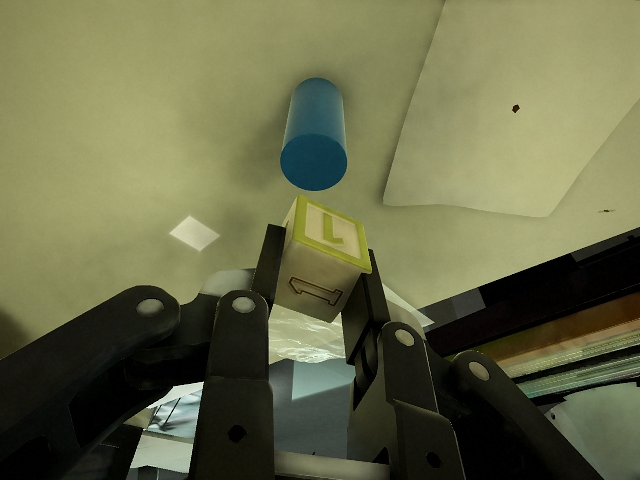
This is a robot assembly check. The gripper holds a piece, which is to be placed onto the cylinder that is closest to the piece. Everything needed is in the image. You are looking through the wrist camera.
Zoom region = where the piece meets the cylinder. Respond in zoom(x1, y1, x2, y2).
zoom(190, 70, 500, 380)
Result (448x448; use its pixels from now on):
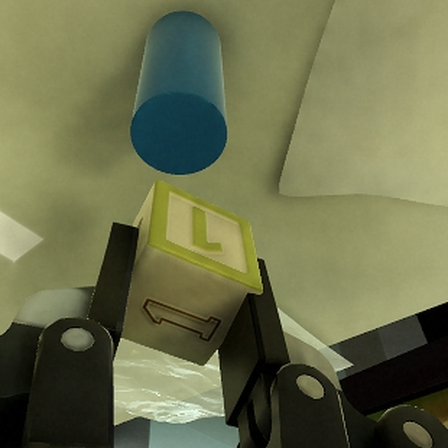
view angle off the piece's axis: 36 degrees
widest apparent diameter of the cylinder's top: 97 px
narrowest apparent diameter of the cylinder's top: 82 px

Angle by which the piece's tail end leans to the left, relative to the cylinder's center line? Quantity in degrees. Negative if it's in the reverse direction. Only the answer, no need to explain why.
0

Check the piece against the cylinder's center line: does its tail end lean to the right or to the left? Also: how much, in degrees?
0 degrees

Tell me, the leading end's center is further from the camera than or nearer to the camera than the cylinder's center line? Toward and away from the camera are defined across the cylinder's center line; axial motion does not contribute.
further

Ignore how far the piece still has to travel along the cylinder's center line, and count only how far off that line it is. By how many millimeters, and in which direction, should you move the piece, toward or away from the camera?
18.5 mm toward the camera
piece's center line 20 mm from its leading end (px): (179, 285)
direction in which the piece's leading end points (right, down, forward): [0.01, -0.59, 0.80]
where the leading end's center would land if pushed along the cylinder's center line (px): (182, 186)
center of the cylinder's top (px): (178, 137)
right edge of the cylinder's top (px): (227, 139)
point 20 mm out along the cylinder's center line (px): (176, 180)

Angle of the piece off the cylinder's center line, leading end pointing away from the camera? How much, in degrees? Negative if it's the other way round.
10

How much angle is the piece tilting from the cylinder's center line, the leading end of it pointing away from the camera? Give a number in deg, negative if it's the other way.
10

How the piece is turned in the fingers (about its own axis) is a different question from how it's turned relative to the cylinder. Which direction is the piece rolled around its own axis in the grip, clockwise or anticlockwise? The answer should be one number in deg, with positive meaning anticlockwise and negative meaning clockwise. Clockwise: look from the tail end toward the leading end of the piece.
-10
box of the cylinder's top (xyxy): [130, 92, 227, 175]

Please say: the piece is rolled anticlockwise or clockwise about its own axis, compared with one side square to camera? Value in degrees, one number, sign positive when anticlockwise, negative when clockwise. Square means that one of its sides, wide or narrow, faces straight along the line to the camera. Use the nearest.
-24
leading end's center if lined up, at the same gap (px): (176, 190)
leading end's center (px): (181, 239)
